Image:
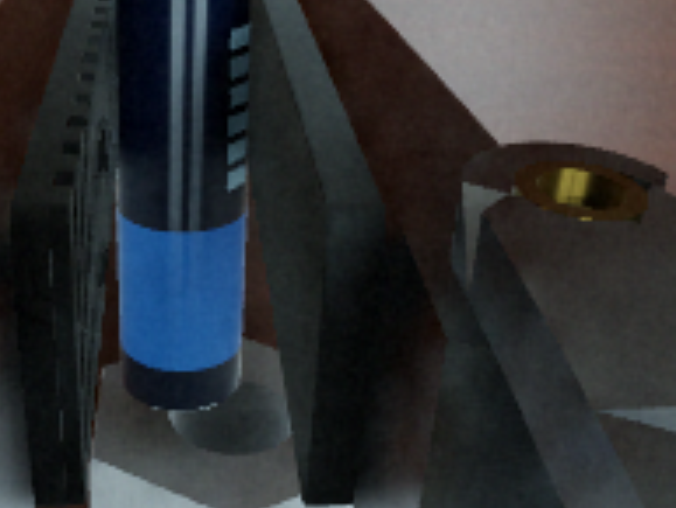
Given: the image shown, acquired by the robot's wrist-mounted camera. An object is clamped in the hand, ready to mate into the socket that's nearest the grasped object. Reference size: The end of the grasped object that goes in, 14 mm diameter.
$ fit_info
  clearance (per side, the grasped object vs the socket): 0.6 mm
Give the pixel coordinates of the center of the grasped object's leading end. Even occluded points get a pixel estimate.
(180, 390)

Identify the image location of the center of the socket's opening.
(232, 415)

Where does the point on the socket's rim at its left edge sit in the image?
(169, 411)

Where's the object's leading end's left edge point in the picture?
(126, 387)

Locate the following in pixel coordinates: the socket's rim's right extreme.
(295, 419)

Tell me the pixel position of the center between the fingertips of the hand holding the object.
(182, 43)

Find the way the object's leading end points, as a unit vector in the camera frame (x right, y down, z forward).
[-0.01, 0.90, 0.43]

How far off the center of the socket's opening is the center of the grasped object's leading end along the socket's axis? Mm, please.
3.4 mm

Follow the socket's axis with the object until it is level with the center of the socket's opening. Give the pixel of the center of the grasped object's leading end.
(179, 412)

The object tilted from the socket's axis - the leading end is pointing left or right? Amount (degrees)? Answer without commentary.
right, 2 degrees

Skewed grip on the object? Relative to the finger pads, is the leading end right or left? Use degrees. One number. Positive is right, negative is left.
0
